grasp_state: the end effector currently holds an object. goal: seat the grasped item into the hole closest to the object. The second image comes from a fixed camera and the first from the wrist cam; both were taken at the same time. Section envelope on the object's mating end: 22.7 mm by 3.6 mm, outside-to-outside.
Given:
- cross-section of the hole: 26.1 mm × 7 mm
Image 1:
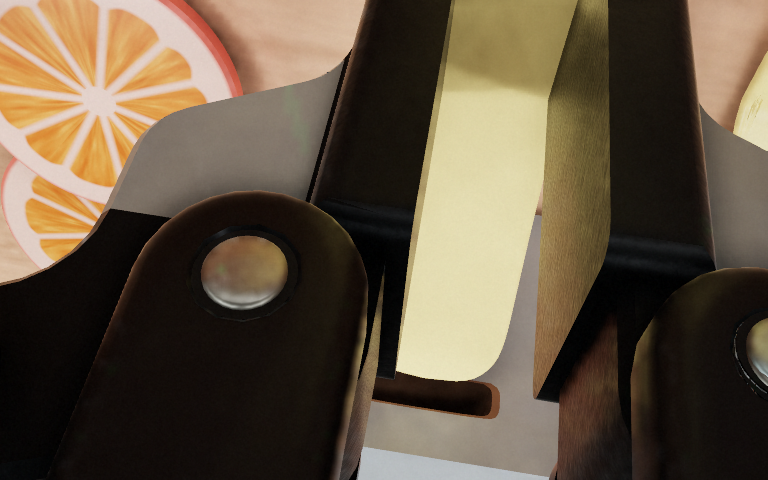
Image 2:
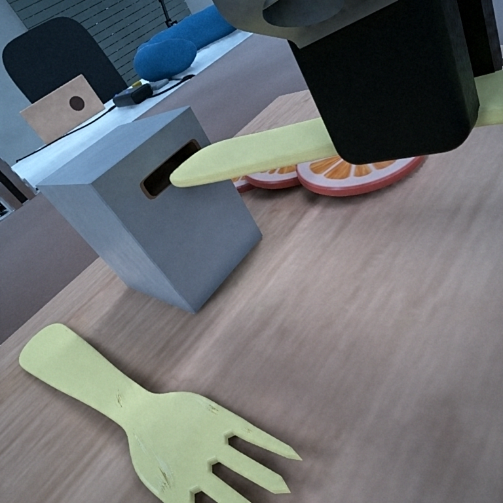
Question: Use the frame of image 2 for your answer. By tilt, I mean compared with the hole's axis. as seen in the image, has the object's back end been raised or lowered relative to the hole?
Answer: it's been raised.
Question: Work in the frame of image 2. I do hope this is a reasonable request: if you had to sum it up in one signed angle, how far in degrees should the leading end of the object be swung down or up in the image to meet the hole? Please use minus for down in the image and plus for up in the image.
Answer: +5°
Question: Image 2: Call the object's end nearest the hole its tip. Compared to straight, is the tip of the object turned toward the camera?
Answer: No
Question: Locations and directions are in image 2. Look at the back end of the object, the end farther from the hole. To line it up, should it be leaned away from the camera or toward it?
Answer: Away
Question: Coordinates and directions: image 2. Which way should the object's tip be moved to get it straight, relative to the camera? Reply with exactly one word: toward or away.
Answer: toward
